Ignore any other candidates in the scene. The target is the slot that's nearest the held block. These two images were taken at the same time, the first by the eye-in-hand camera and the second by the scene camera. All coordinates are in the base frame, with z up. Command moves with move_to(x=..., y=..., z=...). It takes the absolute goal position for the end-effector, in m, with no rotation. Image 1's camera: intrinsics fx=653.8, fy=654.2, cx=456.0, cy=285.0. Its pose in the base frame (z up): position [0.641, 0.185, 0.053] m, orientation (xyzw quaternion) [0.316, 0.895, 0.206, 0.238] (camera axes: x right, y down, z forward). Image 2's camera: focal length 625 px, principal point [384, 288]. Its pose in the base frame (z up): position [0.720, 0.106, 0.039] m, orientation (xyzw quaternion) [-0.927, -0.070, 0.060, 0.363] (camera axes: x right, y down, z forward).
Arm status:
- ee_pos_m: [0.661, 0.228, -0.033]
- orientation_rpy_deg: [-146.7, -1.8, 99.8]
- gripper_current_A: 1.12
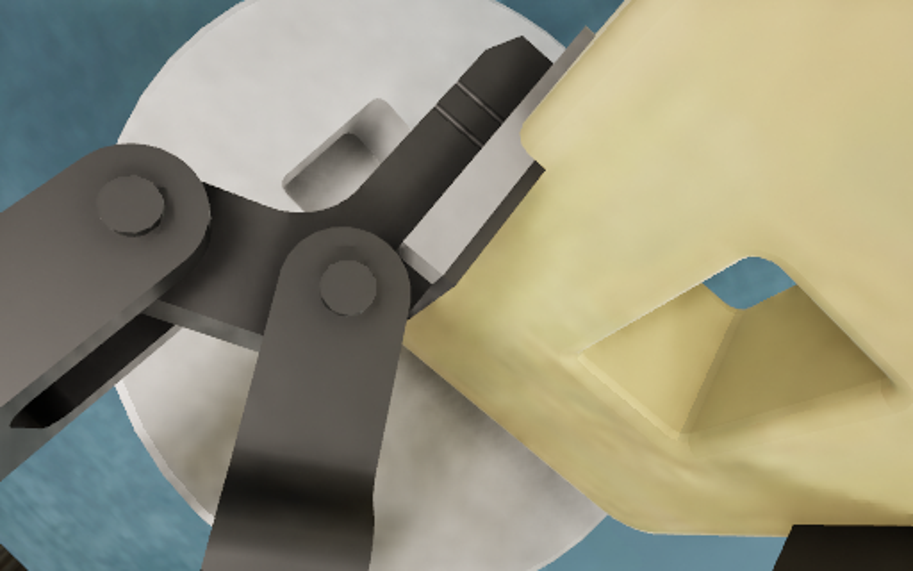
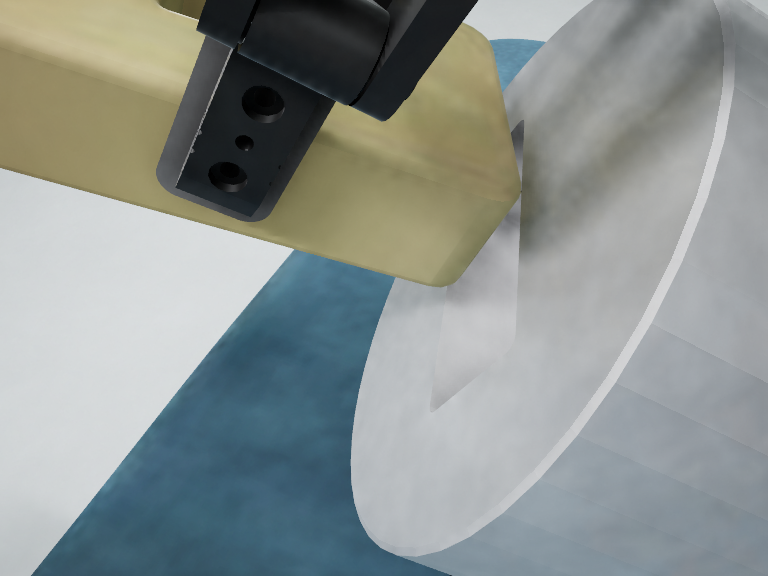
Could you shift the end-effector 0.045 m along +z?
move_to(x=0.661, y=0.228, z=0.012)
